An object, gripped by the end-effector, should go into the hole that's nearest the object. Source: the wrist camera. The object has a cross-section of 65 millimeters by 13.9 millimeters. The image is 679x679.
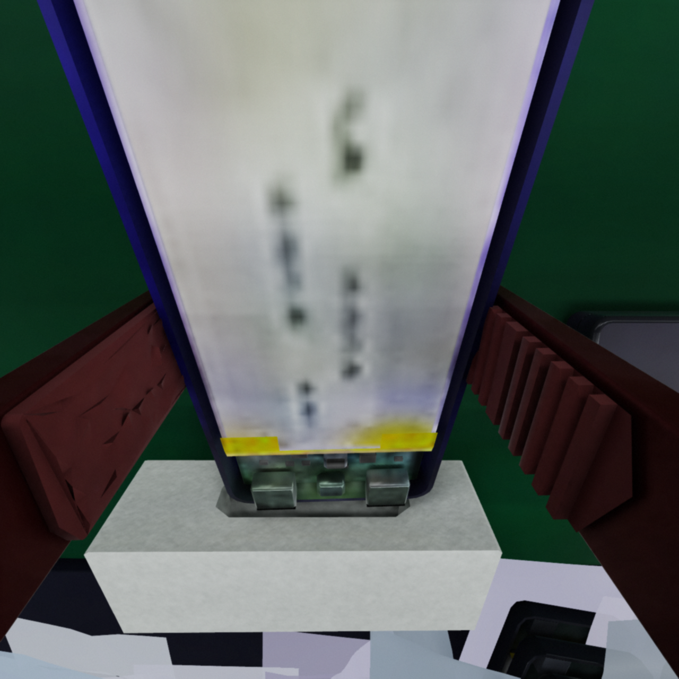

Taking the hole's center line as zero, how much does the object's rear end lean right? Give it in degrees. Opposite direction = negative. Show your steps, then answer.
Leading end at (331, 491)
50 mm back along its center line: (329, 387)
If it were straight, that would be at (331, 362)
The difference has a component of 3.8 px left
At about 3.84 px/mm, that's 3.8 / 3.84 = 1.0 mm
Its rear end leans asin(1.0 / 50) = 1° that way, so its leading end points right
Answer: -1

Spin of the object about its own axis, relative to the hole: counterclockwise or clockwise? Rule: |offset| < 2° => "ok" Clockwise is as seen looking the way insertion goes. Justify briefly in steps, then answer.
Across its leading end, its midline runs from (243, 493) to (417, 488)
Matched to the hole, that would run from (244, 491) to (417, 490)
So it's rolled about 1° counterclockwise
Answer: ok

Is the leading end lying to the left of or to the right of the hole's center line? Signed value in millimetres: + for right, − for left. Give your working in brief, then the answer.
Leading end at (331, 491), hole at (313, 497)
Gap along the axis ≈ 5.2 mm
Pushed straight in, it lands at (331, 501)
Its miss has a component of 17.0 px right
Scale that way ≈ 2.89 px/mm
Offset = 17.0 / 2.89 = 5.9 mm
Answer: 5.9

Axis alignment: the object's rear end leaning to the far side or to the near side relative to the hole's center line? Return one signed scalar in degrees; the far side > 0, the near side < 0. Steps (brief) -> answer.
Leading end at (331, 491)
50 mm back along its center line: (329, 387)
If it were straight, that would be at (331, 362)
The difference has a component of 21.1 px to the near side
At about 2.05 px/mm, that's 21.1 / 2.05 = 10.3 mm
Its rear end leans asin(10.3 / 50) = 12° that way, so its leading end points to the far side
Answer: -12

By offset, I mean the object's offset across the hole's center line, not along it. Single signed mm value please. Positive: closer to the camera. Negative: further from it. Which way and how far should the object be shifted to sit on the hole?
-1.8

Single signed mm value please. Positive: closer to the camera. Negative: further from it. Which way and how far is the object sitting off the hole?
1.8

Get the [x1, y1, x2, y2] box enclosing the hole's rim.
[216, 480, 410, 517]

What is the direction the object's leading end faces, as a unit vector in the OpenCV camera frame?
[0.00, 0.79, 0.62]

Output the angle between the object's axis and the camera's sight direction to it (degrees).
28

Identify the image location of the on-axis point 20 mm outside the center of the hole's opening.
(312, 454)

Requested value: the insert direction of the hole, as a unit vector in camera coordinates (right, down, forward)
[-0.01, 0.90, 0.44]

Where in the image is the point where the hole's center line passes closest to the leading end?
(313, 487)
